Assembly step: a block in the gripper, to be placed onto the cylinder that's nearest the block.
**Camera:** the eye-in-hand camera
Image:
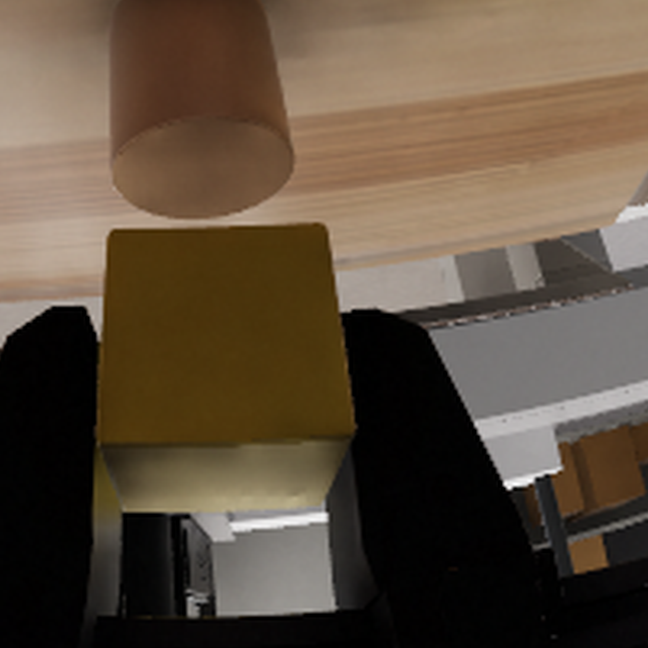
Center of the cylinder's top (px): x=204, y=174
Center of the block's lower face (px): x=216, y=284
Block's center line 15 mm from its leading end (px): x=220, y=382
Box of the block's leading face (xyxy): [106, 218, 328, 335]
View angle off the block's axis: 58.6 degrees
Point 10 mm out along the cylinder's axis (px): x=210, y=232
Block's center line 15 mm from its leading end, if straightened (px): x=227, y=386
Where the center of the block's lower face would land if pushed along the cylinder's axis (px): x=205, y=174
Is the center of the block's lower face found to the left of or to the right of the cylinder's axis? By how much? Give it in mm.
0.2 mm right
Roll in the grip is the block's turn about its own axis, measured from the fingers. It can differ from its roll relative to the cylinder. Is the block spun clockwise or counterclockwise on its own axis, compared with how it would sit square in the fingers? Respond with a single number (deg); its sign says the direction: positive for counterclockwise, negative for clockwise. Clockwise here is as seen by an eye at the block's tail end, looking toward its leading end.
-0.9
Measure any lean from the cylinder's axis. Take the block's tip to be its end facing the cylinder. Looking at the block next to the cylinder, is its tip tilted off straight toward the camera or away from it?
Its tip is tilted off away from the camera.
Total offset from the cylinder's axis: 0.2 mm
